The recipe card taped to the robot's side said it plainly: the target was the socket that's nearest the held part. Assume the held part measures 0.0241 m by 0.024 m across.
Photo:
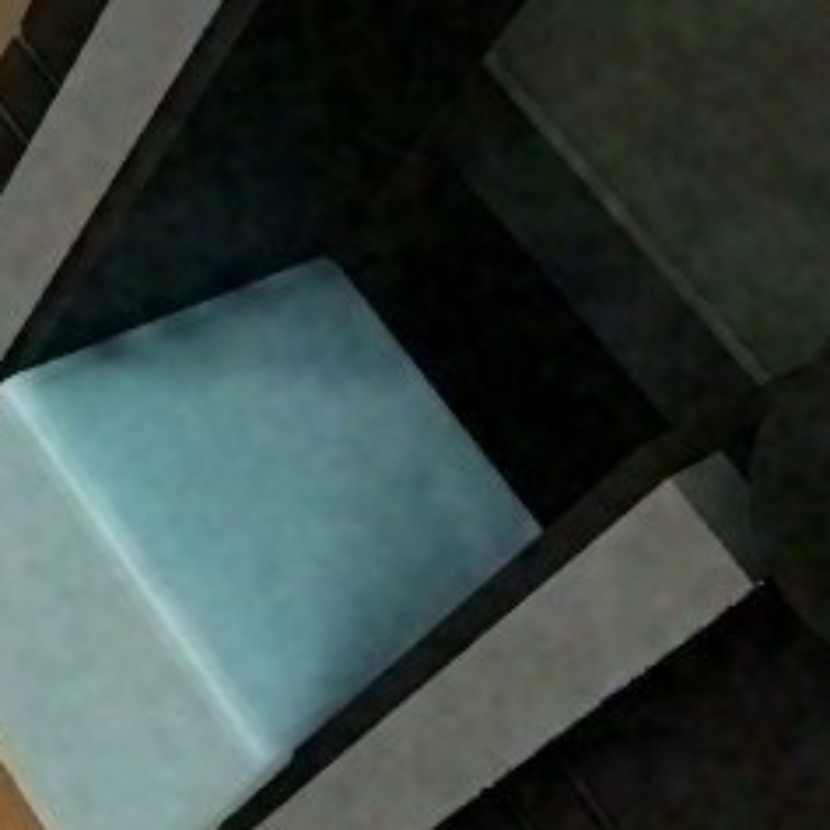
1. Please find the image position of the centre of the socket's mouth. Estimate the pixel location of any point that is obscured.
(485, 434)
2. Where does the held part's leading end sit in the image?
(365, 511)
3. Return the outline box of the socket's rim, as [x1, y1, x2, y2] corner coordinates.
[291, 143, 737, 684]
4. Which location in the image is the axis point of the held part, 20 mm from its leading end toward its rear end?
(113, 641)
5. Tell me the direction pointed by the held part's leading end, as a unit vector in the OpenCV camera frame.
[0.74, -0.34, 0.58]
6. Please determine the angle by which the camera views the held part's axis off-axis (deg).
51.0°
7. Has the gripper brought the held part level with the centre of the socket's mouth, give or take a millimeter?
No
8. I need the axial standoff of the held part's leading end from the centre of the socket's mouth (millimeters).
7.4 mm
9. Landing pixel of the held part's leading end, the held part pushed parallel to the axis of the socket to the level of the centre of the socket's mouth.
(449, 460)
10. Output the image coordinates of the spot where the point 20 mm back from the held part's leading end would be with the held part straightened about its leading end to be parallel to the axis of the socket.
(106, 668)
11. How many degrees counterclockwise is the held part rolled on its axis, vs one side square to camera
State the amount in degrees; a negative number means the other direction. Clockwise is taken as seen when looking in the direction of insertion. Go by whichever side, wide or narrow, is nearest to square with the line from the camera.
14.3
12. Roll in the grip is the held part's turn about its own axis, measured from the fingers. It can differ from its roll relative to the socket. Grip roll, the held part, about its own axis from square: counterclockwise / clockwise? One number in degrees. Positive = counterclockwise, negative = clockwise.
0.0
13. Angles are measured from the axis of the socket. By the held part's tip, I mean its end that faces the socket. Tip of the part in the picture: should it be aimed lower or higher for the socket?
higher
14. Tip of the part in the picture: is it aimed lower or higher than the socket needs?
lower
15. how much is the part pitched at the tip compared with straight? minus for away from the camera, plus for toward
-6.6°
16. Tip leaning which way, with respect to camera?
Away from the camera.
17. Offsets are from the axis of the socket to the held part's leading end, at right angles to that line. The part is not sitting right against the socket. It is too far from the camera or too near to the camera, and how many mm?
Too far from the camera, by 4.6 mm.
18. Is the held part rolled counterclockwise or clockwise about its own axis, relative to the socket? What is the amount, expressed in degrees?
Counterclockwise, 0.5°
